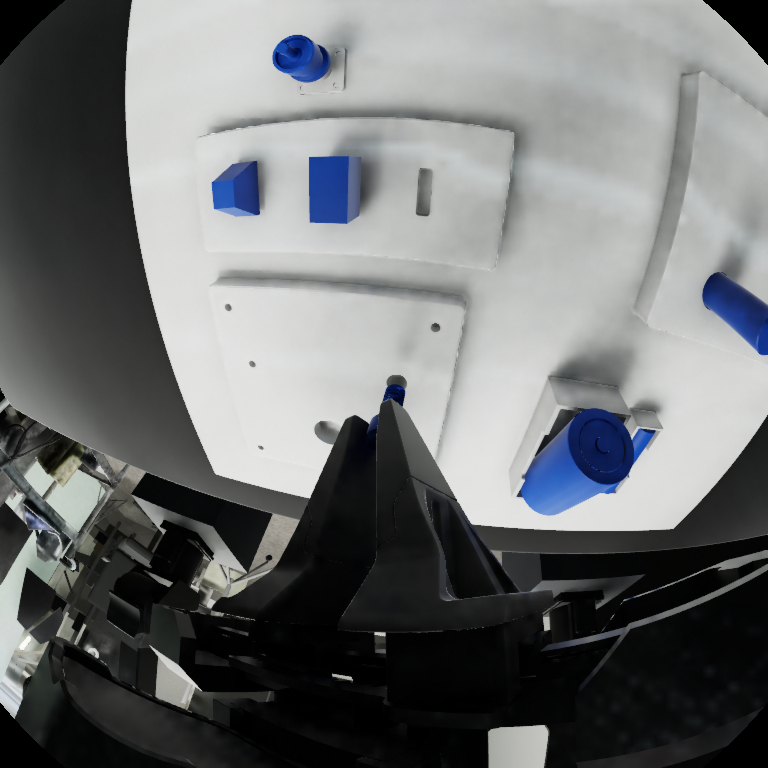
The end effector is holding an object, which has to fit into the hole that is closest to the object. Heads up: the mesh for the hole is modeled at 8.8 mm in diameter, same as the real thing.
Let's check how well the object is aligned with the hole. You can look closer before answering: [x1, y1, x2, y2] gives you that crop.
[340, 320, 440, 420]
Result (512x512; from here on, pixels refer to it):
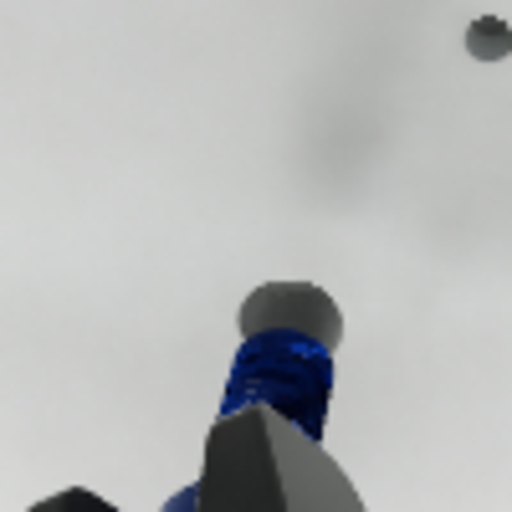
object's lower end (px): (284, 366)
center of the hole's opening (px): (290, 324)
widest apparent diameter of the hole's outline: 105 px
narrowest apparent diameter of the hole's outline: 83 px
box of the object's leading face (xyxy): [234, 324, 335, 406]
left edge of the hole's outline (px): (239, 312)
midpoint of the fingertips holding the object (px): (181, 489)
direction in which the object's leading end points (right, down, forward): [0.17, -0.59, 0.79]
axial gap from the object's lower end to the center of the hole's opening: 10.4 mm
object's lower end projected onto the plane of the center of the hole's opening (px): (302, 290)

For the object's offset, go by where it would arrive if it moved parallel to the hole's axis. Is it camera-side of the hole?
Yes.

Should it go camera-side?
No.

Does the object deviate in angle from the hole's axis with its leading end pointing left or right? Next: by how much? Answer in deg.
right, 0.3°
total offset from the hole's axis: 3.8 mm
